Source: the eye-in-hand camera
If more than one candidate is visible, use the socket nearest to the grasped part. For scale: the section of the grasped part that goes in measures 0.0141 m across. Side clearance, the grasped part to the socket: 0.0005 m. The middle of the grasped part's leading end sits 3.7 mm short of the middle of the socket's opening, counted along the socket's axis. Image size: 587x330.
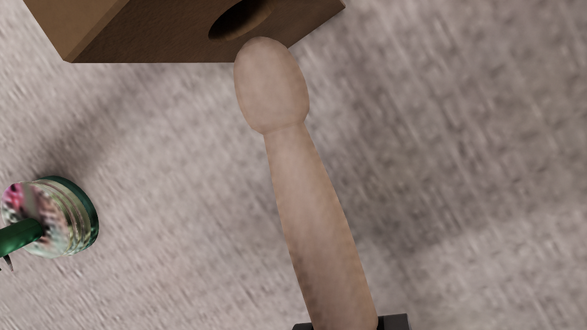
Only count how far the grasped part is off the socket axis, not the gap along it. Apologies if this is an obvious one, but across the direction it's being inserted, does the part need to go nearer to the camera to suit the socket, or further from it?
nearer
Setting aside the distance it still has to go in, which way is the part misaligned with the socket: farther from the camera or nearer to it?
Farther
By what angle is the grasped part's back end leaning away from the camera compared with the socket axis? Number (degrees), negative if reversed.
-0.4
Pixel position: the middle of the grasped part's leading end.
(254, 39)
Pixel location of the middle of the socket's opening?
(244, 18)
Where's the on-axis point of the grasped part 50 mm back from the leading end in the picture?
(327, 267)
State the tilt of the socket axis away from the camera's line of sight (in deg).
71.0°
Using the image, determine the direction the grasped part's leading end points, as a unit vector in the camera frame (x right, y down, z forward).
[-0.30, -0.94, -0.15]
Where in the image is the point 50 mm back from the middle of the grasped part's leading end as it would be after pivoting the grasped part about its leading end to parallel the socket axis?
(373, 248)
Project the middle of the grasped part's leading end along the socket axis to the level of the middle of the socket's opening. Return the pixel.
(245, 22)
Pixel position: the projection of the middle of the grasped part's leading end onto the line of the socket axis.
(254, 37)
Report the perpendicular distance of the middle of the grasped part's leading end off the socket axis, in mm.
2 mm
